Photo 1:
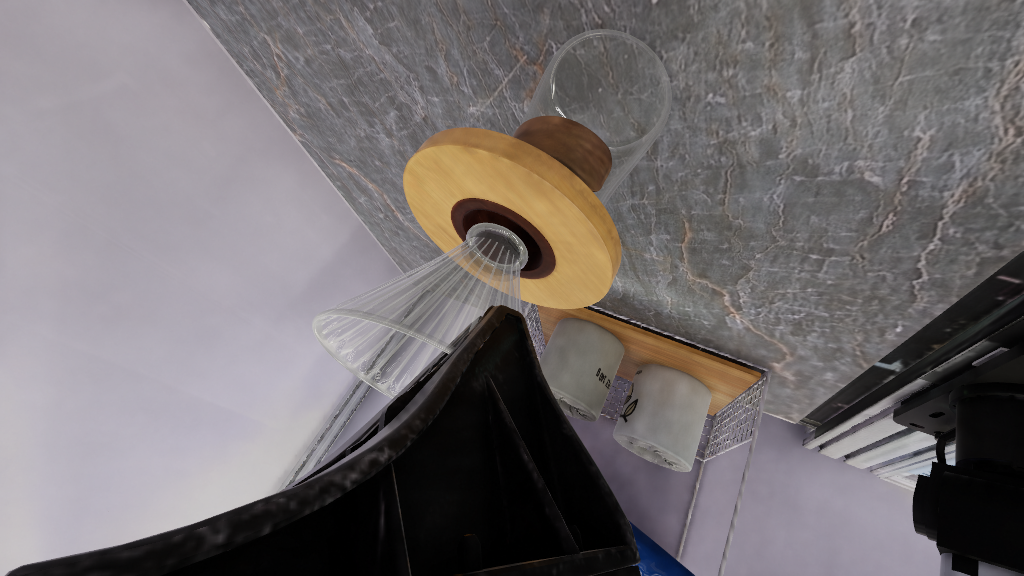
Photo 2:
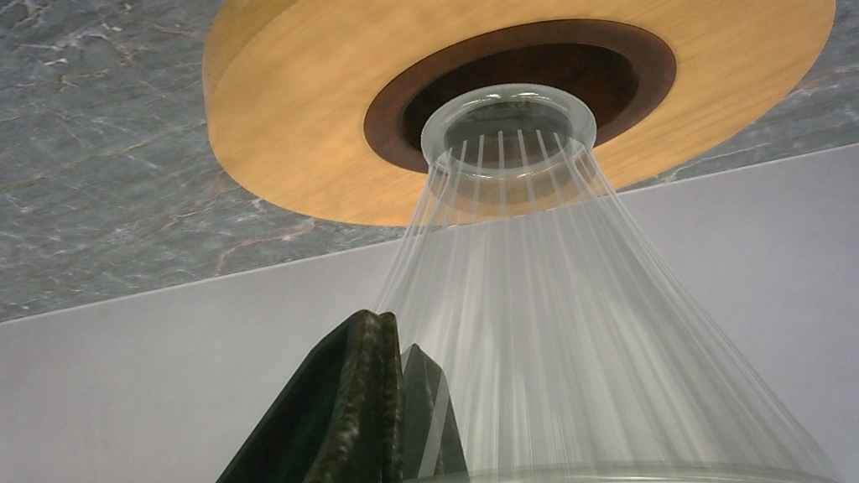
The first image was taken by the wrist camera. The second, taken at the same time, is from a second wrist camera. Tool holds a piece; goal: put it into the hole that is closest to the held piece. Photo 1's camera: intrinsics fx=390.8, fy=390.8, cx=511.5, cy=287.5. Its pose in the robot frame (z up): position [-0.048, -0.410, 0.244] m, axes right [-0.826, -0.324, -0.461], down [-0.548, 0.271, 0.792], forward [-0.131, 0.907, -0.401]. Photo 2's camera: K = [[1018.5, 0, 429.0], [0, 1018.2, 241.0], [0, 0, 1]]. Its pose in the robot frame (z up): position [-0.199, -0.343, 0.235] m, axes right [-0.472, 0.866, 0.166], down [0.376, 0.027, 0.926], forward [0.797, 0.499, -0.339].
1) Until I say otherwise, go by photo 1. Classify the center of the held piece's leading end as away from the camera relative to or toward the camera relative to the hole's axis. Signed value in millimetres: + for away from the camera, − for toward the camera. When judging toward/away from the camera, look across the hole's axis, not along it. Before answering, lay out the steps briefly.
Photo 1: leading end at [497, 246], hole at [501, 242]
Photo 2: leading end at [507, 132], hole at [519, 109]
Let g be the gap along the axis, d the offset away from photo 1's camera, and s the offset to the right in photo 1
s ≈ -0.5 mm
In photo 1 it looks 2.7 mm out along the axis: 0.88 g + 0.48 d = 2.7
In photo 2 it looks -3.2 mm across the axis (right is positive): 0.81 d + 0.59 s = -3.2
Solving: g = 5.0 mm, d = -3.6 mm
=> -3.6
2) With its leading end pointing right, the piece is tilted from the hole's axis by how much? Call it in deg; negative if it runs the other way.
-3
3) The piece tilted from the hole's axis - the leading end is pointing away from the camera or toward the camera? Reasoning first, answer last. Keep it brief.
If it were straight, the piece would be seen about 62° from end-on
It's seen about 53° from end-on
Its tail end leans 62 - 53 = 9° toward the camera, so its leading end points away from the camera
=> away
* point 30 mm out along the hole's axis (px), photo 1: [472, 287]
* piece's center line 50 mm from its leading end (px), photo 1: [454, 326]
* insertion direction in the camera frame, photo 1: [0.46, -0.79, 0.40]
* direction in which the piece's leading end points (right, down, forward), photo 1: [0.36, -0.76, 0.54]
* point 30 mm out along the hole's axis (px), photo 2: [551, 251]
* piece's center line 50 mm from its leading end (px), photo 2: [530, 378]
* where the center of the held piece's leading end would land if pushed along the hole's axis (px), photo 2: [502, 109]
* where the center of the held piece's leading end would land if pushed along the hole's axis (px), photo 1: [502, 239]
